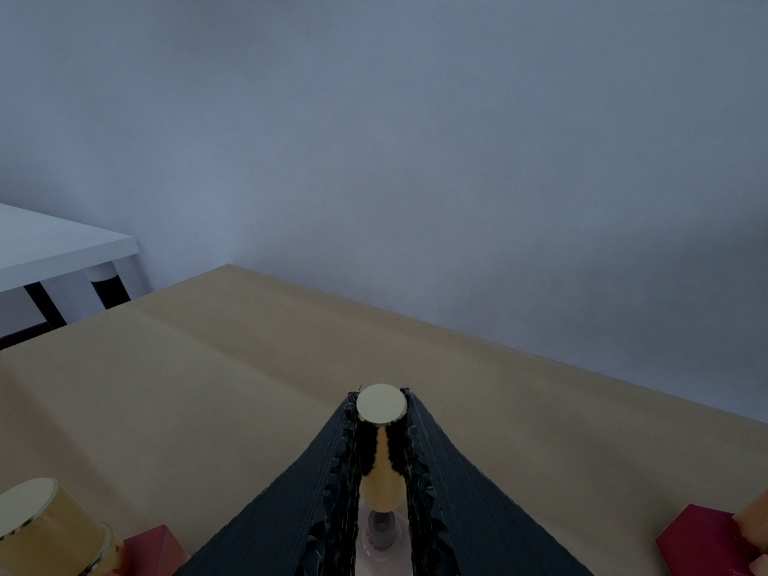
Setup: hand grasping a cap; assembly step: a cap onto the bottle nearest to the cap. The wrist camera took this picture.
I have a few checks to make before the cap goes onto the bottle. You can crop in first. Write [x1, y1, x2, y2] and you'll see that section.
[300, 370, 500, 570]
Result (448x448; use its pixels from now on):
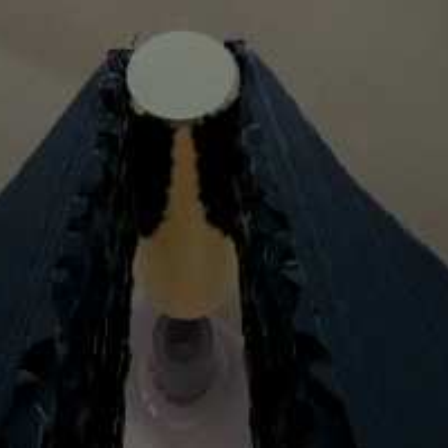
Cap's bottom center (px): (187, 256)
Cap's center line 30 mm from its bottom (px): (182, 124)
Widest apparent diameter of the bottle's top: 77 px
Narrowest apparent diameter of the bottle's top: 64 px
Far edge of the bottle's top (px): (182, 301)
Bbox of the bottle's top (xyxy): [150, 301, 215, 378]
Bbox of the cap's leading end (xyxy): [134, 203, 241, 318]
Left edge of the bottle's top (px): (150, 339)
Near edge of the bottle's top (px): (183, 379)
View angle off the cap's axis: 28 degrees
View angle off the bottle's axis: 23 degrees
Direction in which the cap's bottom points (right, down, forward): [0.02, 0.89, 0.46]
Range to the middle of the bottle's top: 13.1 cm
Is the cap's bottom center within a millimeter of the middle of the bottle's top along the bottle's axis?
No
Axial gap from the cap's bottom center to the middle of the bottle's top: 18.2 mm
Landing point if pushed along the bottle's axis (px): (188, 318)
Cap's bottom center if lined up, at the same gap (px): (181, 276)
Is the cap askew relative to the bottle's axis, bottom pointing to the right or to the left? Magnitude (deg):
Right, 1 degree
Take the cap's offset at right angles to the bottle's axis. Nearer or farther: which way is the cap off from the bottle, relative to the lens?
Farther
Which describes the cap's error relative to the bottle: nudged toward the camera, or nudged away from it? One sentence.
It's nudged away from the camera.
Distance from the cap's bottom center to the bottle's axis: 2.8 mm
